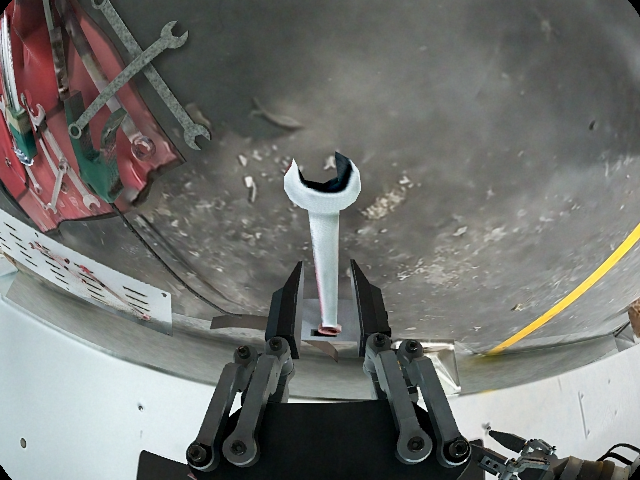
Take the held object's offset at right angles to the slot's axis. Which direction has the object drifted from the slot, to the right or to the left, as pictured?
It has drifted to the right.
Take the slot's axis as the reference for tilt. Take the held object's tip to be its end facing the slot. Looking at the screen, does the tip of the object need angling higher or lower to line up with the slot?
Higher
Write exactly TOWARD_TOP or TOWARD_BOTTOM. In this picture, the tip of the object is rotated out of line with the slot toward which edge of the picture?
TOWARD_BOTTOM
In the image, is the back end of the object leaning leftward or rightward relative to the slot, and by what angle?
Rightward, 2°
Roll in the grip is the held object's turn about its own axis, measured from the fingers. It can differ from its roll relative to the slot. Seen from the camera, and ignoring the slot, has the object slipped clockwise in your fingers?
Yes
